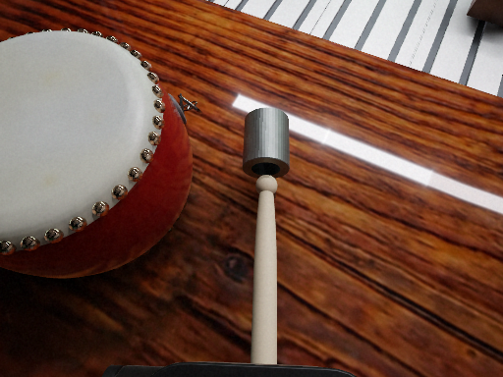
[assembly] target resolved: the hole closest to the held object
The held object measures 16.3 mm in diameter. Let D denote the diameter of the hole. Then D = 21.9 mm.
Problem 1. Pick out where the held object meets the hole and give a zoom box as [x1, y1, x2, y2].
[200, 160, 310, 270]
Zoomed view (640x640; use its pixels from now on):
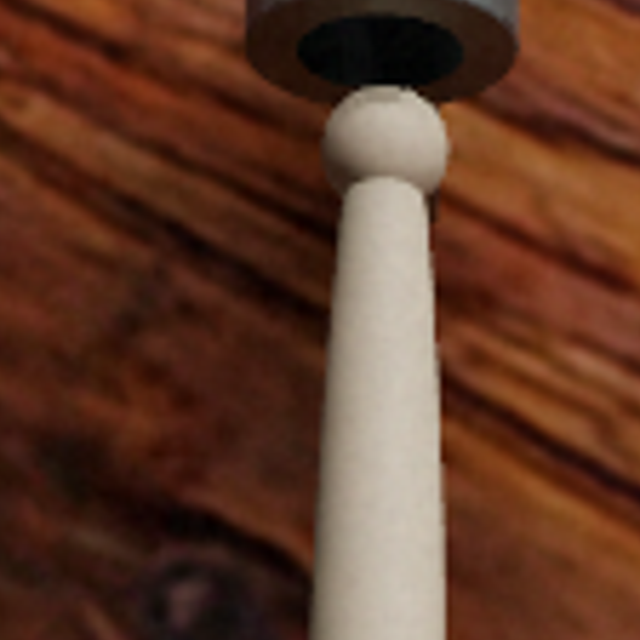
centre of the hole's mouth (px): [380, 53]
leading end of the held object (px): [385, 94]
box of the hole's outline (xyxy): [296, 14, 464, 90]
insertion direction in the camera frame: [0.04, -0.92, 0.39]
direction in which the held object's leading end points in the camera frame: [0.04, -0.88, 0.47]
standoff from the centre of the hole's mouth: 5 mm
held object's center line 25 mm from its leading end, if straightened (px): [382, 276]
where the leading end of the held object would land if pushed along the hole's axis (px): [386, 62]
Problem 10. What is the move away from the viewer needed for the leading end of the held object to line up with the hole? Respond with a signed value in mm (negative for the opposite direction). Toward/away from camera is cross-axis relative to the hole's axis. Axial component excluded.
-2
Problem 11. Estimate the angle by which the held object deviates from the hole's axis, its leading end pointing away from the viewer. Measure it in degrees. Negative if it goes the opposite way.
5
